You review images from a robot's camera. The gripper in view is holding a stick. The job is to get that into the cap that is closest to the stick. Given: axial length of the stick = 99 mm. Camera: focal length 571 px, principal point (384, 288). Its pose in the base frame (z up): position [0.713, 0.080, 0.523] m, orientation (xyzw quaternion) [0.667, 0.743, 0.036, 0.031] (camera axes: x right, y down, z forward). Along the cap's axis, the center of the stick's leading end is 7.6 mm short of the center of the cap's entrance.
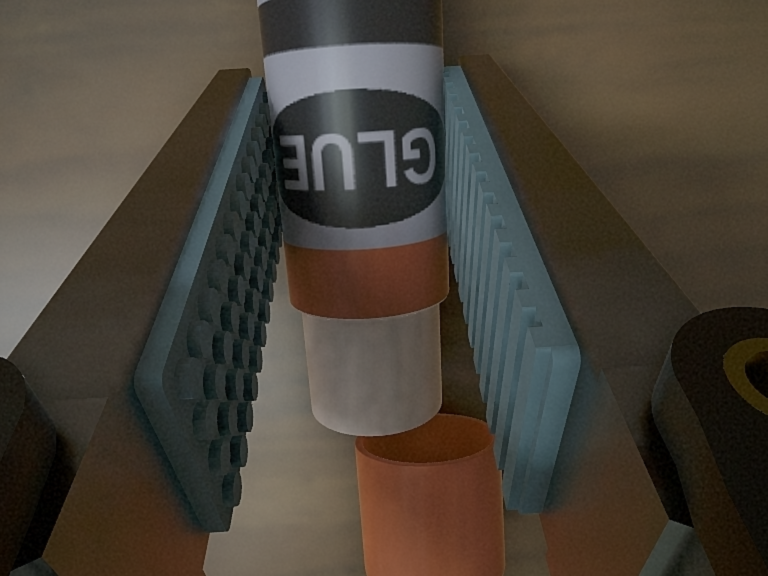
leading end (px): (376, 401)
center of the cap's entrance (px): (426, 436)
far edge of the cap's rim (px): (423, 415)
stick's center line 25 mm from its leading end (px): (367, 264)
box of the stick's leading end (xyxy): [312, 373, 441, 436]
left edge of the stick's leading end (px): (312, 405)
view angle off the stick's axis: 62°
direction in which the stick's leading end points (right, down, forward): [0.06, 0.96, 0.29]
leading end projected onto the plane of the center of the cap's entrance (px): (379, 443)
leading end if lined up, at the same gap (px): (424, 395)
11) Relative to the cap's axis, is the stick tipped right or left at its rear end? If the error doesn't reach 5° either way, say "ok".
ok
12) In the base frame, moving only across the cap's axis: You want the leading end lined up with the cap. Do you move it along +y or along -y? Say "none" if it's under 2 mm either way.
+y
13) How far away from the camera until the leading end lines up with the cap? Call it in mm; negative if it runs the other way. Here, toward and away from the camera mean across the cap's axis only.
2.0
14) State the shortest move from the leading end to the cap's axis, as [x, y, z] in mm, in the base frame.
[-1.5, 8.4, -1.9]
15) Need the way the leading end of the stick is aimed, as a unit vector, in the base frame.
[0.97, 0.16, -0.20]
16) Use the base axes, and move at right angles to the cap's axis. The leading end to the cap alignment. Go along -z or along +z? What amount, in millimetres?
1.9 mm -z
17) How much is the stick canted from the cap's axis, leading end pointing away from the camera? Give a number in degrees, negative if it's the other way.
11
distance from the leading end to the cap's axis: 8.7 mm
